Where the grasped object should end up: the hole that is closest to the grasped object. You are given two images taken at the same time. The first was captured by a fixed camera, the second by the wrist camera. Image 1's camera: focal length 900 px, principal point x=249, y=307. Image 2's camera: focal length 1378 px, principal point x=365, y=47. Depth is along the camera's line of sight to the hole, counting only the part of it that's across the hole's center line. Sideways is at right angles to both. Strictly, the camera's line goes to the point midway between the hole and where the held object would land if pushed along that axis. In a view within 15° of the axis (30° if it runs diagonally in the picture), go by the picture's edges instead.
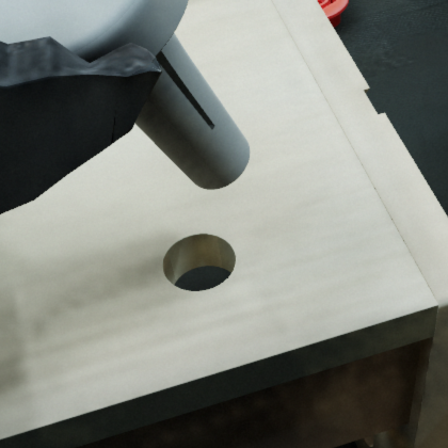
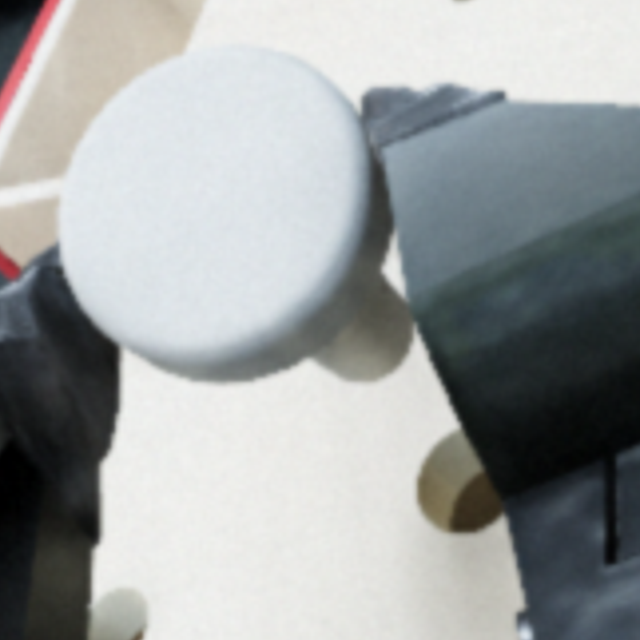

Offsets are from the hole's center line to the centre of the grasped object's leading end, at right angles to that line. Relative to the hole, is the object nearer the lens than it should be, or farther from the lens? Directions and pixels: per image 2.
Farther
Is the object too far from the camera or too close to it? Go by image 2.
Too far from the camera, by 8.3 mm.
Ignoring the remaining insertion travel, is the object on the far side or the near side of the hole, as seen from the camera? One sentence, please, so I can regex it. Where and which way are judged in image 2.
It is on the far side.
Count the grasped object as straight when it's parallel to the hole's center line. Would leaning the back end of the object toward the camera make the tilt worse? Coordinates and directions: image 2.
Yes
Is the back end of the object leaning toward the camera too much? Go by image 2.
Yes
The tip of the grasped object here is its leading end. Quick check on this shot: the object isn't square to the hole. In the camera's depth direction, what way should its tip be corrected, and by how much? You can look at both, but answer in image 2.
Toward the camera, 21.5°
